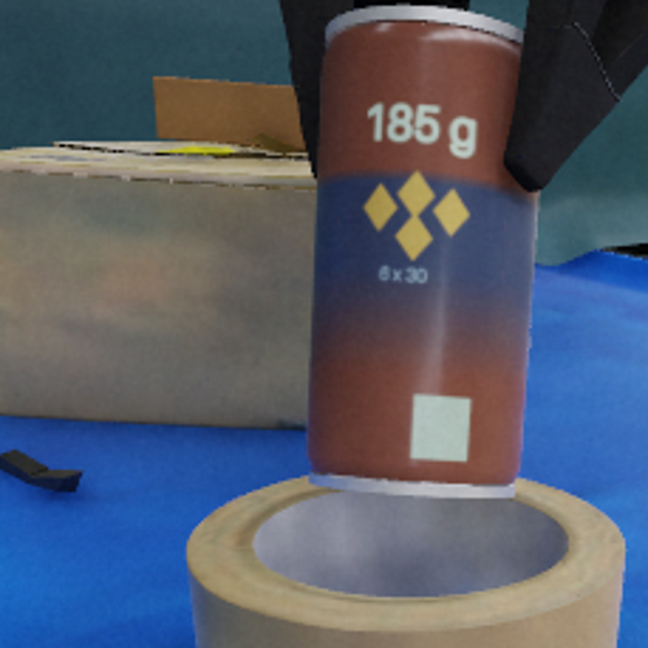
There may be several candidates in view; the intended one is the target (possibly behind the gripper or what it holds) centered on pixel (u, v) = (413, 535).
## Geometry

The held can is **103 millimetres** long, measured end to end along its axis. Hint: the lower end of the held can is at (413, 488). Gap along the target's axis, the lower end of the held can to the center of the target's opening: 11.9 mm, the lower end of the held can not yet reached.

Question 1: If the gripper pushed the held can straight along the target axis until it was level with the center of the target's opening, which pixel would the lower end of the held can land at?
(413, 533)

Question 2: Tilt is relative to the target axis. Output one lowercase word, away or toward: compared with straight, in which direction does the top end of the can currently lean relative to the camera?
away

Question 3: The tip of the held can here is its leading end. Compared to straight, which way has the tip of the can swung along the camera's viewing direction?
Toward the camera

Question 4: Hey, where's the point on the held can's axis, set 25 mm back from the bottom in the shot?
(418, 385)

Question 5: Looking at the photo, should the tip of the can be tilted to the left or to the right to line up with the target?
To the right.

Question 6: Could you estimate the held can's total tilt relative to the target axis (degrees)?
17
